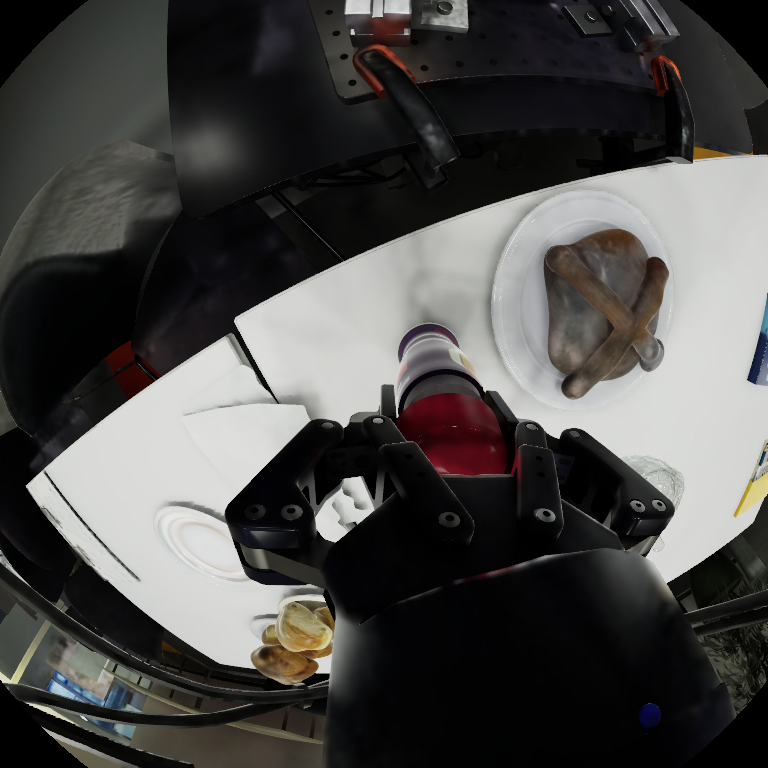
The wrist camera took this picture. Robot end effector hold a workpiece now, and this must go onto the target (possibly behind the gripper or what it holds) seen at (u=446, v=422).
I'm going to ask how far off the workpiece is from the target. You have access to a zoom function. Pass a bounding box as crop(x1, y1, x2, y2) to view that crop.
crop(350, 350, 500, 500)
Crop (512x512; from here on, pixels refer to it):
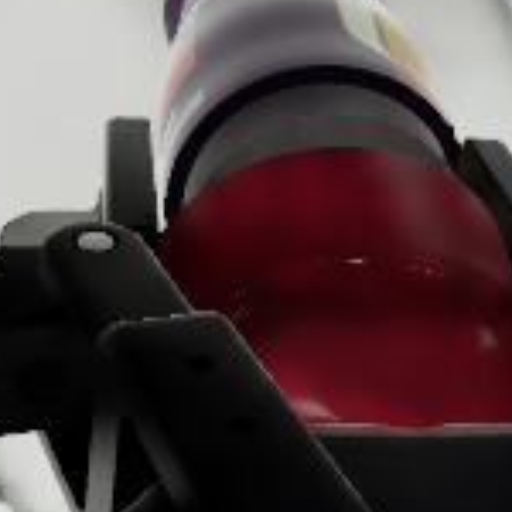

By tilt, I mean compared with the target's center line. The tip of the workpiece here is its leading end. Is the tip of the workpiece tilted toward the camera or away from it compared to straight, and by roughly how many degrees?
Toward the camera, 8.2°

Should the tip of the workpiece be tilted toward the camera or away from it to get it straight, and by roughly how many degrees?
Away from the camera, 8.2°

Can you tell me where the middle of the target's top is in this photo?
[328, 246]

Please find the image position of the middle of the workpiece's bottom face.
[323, 301]

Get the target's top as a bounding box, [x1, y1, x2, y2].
[185, 116, 466, 362]

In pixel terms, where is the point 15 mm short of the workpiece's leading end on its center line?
[338, 380]

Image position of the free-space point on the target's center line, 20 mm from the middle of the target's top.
[346, 324]

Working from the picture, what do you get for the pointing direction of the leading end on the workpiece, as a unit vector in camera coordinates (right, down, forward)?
[0.02, -0.53, 0.85]

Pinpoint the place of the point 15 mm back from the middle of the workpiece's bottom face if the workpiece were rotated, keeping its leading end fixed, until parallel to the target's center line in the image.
[337, 367]

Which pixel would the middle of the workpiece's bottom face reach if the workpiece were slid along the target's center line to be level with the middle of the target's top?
[312, 248]
